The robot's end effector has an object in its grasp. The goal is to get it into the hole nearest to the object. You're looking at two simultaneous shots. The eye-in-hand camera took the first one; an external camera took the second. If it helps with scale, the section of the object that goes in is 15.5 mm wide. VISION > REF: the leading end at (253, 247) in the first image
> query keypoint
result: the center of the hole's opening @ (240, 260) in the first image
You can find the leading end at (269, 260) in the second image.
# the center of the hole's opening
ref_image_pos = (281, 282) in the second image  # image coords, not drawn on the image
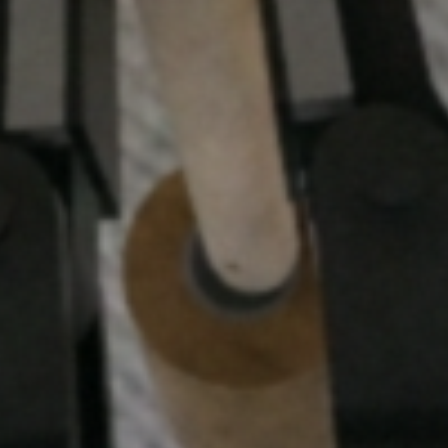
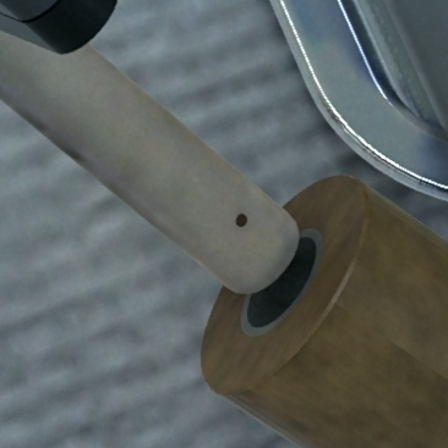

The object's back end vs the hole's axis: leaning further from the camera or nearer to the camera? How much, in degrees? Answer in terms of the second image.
Nearer, 7°

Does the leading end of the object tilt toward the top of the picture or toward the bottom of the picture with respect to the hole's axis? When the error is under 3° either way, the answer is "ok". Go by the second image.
Down

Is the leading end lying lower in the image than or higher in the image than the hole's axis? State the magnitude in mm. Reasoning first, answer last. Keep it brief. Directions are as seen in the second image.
Leading end at (269, 260), hole at (281, 282)
Gap along the axis ≈ 3.2 mm
Pushed straight in, it lands at (284, 270)
Its miss has a component of 11.4 px toward the top of the picture
Scale that way ≈ 6.19 px/mm
Offset = 11.4 / 6.19 = 1.8 mm
Final answer: Higher, 1.8 mm

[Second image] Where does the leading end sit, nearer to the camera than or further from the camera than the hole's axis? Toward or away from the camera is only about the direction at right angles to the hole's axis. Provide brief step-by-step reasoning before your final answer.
The second image: leading end at (269, 260), hole at (281, 282)
The first image: leading end at (253, 247), hole at (240, 260)
Let g be the gap along the axis, d the offset away from the second image's camera, and s the offset downward in the second image
s ≈ -1.8 mm
In the second image it looks 3.6 mm out along the axis: 0.92 g + 0.4 d = 3.6
In the first image it looks 2.5 mm across the axis (right is positive): 0.66 d - 0.75 s = 2.5
Solving: g = 3.2 mm, d = 1.7 mm
Final answer: Further

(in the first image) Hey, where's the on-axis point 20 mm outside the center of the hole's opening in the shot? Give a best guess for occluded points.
(228, 197)

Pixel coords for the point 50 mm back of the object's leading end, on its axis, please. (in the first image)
(225, 122)

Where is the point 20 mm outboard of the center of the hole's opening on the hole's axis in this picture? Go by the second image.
(186, 217)

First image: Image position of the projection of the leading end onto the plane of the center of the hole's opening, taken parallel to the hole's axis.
(254, 256)

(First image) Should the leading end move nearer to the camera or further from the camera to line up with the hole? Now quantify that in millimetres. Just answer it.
Nearer, 0.1 mm
